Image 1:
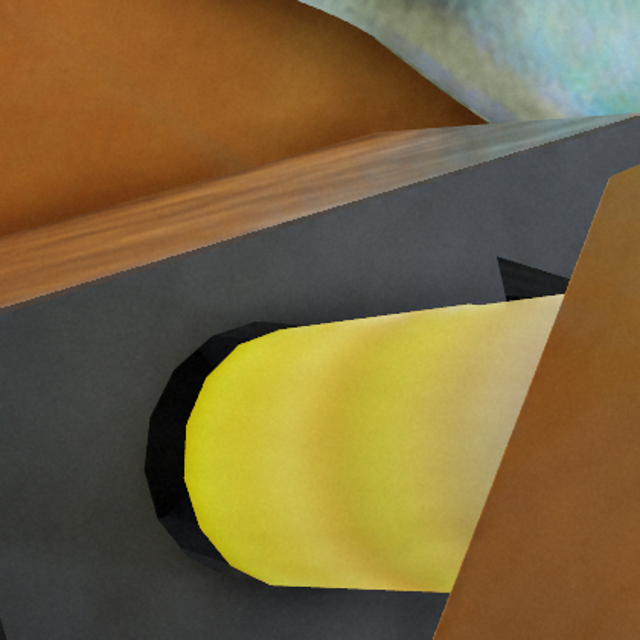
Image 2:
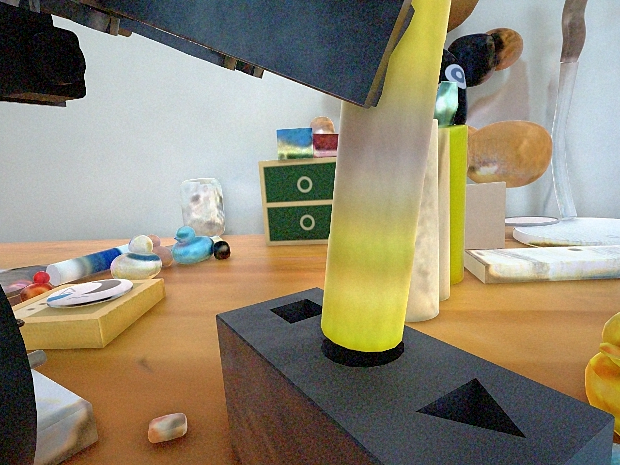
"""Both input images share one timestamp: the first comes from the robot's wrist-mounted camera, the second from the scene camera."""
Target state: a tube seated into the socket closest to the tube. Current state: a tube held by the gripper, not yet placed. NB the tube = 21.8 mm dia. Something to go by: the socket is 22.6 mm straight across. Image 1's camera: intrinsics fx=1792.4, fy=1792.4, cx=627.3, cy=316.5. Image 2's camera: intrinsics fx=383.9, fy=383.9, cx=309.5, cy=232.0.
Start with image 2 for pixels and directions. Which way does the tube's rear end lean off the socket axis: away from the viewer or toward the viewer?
toward
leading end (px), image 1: [293, 457]
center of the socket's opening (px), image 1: [266, 450]
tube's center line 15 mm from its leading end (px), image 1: [400, 452]
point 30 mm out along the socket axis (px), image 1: [457, 488]
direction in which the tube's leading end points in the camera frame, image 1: [-0.71, 0.08, 0.70]
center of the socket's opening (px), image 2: [362, 345]
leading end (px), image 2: [361, 331]
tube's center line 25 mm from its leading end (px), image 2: [371, 243]
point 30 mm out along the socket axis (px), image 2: [357, 239]
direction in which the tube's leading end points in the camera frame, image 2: [-0.07, 0.97, 0.24]
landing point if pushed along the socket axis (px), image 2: [361, 346]
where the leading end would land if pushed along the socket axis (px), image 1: [268, 452]
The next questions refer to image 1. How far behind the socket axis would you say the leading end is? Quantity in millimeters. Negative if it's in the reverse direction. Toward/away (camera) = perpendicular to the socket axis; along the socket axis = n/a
0.3
